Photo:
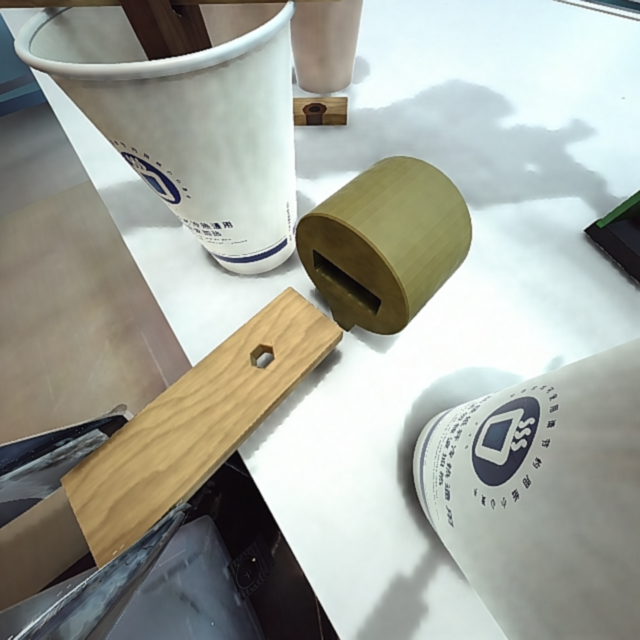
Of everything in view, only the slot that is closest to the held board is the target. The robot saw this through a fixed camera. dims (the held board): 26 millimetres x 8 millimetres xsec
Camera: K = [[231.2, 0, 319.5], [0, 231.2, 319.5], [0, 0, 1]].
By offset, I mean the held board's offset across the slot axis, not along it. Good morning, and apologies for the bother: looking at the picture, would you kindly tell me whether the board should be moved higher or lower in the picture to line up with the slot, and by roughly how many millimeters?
Higher, by 0.8 mm

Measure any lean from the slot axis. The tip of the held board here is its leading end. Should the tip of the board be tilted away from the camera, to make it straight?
No

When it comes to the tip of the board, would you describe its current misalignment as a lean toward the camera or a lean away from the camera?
Away

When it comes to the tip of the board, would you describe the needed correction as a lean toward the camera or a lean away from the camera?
Toward

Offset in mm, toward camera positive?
-6.3 mm
